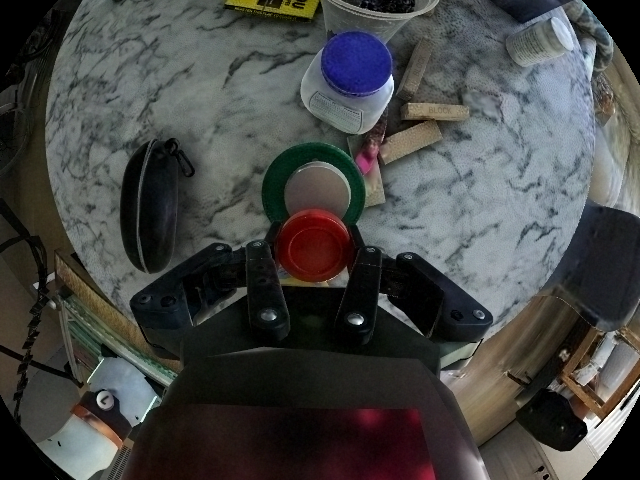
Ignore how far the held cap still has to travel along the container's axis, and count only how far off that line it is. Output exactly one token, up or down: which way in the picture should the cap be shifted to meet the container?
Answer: up
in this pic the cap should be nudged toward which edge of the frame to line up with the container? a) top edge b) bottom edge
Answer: a
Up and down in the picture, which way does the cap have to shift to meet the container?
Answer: Up
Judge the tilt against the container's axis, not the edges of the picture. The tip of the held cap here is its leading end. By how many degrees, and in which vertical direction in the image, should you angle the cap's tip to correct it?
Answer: 5° down
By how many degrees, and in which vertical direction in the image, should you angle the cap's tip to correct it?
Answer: 5° down
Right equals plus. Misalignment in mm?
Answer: -1.8 mm
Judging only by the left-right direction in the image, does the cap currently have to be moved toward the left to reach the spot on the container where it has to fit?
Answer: No
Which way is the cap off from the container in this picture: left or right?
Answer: left
